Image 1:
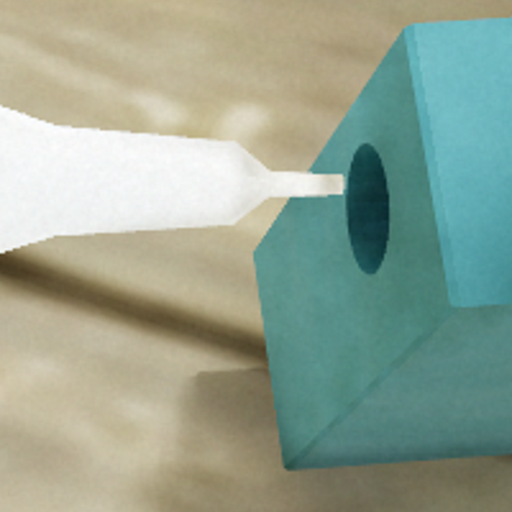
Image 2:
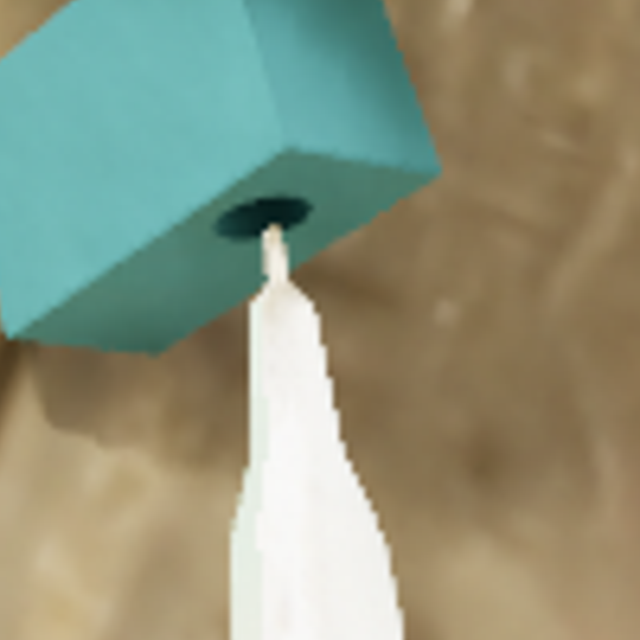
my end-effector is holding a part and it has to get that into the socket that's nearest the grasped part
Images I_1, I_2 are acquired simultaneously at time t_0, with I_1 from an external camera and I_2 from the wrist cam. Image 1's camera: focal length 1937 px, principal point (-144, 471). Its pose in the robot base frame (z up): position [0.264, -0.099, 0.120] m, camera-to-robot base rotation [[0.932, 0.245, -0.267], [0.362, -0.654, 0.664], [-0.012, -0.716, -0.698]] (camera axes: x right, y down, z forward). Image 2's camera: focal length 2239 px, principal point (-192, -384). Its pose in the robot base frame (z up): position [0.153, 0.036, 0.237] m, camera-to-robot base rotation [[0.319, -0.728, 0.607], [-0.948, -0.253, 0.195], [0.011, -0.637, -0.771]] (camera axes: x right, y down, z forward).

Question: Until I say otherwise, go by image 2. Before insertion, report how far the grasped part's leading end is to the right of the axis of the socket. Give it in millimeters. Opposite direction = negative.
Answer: 0.6
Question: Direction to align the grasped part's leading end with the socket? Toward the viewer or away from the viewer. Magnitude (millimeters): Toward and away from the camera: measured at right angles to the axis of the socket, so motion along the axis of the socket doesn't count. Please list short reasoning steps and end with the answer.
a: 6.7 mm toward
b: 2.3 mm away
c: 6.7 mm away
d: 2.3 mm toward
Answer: Image 2: leading end at (272, 230), socket at (262, 218)
Image 1: leading end at (342, 184), socket at (367, 209)
Let g be the gap along the axis, d the offset away from image 2's camera, and s the offset to the right in image 2
s ≈ 0.6 mm
In image 2 it looks 1.3 mm out along the axis: 0.93 g + 0.38 d = 1.3
In image 1 it looks -1.9 mm across the axis (down is positive): 0.93 d + 0.37 s = -1.9
Solving: g = 2.3 mm, d = -2.3 mm
Answer: b
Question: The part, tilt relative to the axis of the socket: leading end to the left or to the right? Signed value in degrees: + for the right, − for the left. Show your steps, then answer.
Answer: Leading end at (272, 230)
30 mm back along its center line: (309, 559)
If it were straight, that would be at (365, 553)
The difference has a component of 55.6 px to the left
At about 11.58 px/mm, that's 55.6 / 11.58 = 4.8 mm
Its rear end leans asin(4.8 / 30) = 9° that way, so its leading end points to the right
Answer: 9
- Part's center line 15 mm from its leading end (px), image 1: (135, 182)
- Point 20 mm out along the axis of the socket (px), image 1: (99, 227)
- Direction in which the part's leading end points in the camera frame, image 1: [1.00, 0.02, -0.07]
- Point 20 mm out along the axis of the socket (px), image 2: (320, 423)
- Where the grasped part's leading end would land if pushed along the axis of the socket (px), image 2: (266, 207)
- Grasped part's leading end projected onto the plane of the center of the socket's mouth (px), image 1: (372, 182)
